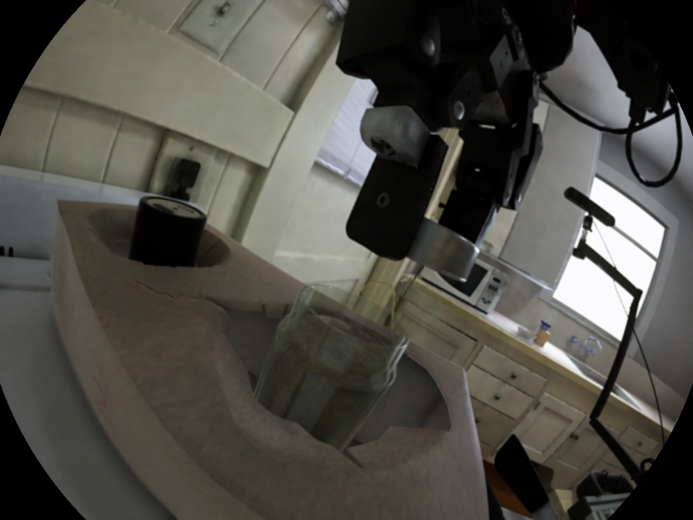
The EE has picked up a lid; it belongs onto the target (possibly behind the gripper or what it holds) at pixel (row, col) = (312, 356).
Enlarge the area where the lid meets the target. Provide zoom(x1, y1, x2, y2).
zoom(210, 140, 510, 440)
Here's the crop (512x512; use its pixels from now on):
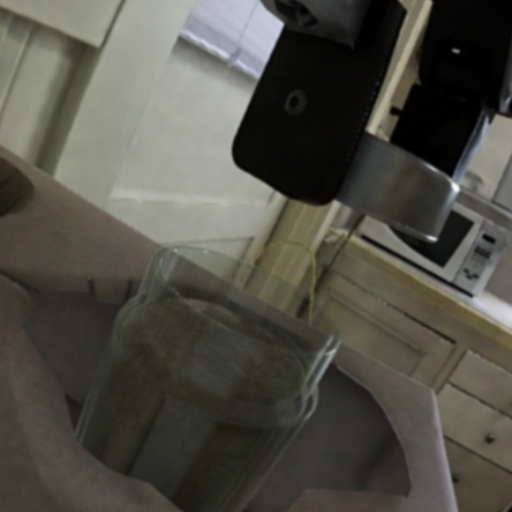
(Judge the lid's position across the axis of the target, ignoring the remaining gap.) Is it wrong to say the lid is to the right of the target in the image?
No
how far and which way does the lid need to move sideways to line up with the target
8.6 mm left
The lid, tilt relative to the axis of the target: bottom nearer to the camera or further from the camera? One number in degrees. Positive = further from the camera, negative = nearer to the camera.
1.1
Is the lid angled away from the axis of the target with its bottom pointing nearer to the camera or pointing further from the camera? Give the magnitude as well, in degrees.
further, 1.1 degrees
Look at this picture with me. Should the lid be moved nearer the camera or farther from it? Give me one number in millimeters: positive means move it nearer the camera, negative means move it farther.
+18.4 mm
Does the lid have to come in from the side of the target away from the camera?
Yes
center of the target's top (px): (249, 293)
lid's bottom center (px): (344, 196)
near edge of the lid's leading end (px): (346, 206)
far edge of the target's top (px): (266, 270)
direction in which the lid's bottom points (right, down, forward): [-0.40, 0.90, 0.19]
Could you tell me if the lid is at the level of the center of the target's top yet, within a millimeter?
no
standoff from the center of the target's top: 23.0 mm
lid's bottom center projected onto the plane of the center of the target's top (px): (299, 288)
